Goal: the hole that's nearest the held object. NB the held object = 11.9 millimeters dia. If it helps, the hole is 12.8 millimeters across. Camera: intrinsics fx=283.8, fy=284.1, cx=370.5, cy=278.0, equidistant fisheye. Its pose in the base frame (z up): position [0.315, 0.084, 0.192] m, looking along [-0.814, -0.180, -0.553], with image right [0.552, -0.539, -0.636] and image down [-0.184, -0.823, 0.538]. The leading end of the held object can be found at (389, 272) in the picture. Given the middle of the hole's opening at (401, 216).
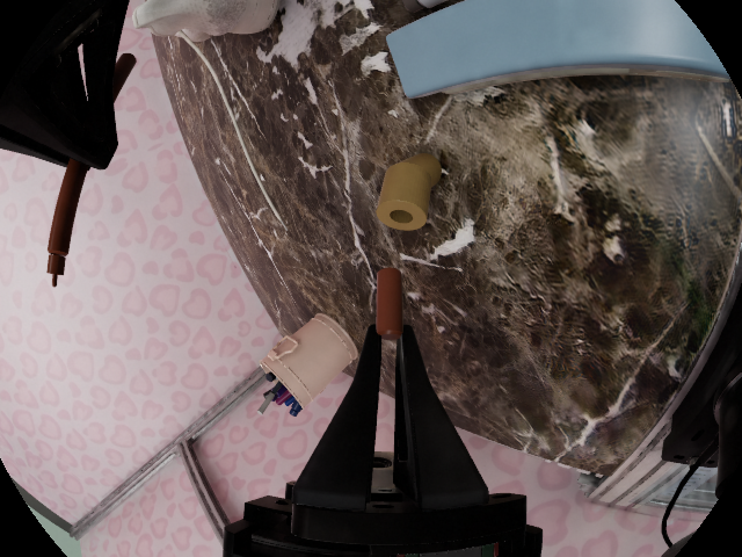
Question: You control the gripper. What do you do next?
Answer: Swing the held object's tail end 11° left and 8° away from the camera, pivoting on its leading end. Move the held object 0.5 mm right and 4.1 mm away from the camera. Then push it straight in.
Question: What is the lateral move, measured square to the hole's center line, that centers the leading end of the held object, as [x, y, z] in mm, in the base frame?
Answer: [-3.1, -2.2, -1.5]
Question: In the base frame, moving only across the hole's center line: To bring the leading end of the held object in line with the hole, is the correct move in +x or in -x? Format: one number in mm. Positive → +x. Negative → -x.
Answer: -3.1
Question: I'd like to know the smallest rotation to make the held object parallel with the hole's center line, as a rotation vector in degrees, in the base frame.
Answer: [-5, -10, -7]
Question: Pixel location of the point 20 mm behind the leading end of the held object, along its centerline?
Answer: (389, 311)
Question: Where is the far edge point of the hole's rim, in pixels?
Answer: (400, 223)
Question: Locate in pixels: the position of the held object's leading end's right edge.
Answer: (401, 272)
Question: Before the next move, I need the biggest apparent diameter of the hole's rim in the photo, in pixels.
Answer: 23 px
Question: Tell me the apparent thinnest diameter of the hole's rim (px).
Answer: 13 px
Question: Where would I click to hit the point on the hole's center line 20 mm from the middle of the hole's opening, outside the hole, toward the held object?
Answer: (395, 248)
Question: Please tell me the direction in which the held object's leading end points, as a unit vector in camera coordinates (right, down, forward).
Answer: [0.02, -0.88, 0.47]
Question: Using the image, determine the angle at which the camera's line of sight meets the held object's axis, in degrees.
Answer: 61°
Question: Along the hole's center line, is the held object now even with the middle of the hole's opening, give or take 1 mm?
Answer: no
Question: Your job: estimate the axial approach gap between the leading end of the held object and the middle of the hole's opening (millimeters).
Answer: 35.2 mm
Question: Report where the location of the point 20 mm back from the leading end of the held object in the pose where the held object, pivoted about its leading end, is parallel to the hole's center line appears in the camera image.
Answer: (381, 312)
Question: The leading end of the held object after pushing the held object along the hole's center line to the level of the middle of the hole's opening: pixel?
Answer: (401, 212)
